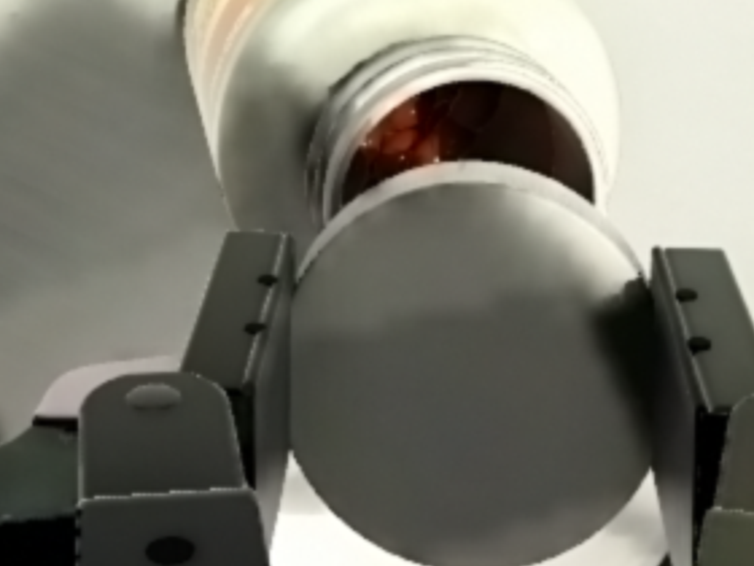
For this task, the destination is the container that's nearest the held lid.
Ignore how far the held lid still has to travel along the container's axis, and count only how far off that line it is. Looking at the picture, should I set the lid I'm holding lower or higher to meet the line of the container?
higher
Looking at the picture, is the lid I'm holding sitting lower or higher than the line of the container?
lower
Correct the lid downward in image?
No
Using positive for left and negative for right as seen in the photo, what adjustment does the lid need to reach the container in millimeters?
-6.8 mm
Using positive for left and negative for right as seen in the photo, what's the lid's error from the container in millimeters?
+6.8 mm
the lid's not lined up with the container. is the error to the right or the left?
to the left
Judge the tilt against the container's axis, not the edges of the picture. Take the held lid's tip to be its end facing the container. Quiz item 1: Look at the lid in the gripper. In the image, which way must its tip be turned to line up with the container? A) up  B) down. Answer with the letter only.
A
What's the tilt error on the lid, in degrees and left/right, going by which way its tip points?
13° right
